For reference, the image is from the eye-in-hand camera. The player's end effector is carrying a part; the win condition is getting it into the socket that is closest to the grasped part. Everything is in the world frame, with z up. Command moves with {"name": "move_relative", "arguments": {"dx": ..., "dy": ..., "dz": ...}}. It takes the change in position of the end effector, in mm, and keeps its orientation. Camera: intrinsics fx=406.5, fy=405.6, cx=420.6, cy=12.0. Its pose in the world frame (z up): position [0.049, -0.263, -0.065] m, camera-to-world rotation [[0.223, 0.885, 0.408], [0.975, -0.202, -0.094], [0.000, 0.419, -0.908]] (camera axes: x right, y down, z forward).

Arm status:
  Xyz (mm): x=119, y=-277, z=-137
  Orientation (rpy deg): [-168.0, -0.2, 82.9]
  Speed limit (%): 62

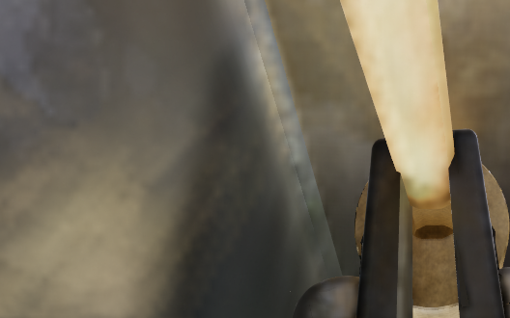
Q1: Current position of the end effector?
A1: x=119, y=-277, z=-137

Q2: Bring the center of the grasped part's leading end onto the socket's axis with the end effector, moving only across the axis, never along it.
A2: {"name": "move_relative", "arguments": {"dx": -1, "dy": -1, "dz": -3}}
